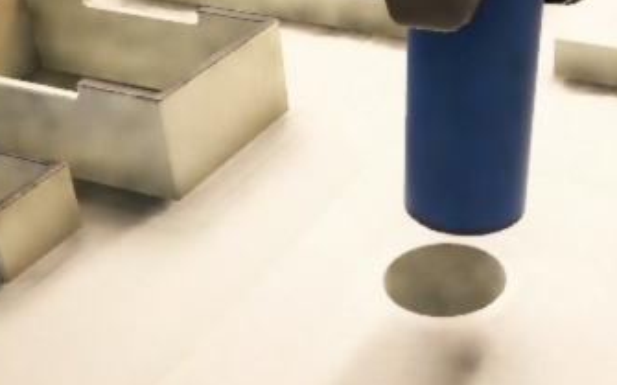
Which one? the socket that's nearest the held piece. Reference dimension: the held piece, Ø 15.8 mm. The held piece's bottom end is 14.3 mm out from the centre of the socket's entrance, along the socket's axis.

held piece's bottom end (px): (464, 206)
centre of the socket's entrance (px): (444, 277)
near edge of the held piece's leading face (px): (466, 238)
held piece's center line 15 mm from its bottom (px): (470, 101)
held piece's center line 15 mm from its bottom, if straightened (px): (462, 103)
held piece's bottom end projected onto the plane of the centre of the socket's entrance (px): (466, 294)
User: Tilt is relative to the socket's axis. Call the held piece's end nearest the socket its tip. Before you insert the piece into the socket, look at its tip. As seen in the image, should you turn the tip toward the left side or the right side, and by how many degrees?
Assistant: The right side, 4 degrees
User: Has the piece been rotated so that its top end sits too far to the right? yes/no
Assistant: yes
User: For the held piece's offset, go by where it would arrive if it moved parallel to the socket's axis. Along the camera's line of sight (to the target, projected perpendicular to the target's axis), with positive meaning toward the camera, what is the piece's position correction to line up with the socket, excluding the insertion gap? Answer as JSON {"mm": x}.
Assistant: {"mm": -4.0}
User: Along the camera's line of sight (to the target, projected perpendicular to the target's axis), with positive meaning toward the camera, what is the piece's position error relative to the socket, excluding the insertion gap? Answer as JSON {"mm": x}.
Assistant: {"mm": 4.0}
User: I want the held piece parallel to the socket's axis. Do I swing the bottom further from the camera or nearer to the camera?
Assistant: further
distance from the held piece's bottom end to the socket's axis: 4.9 mm
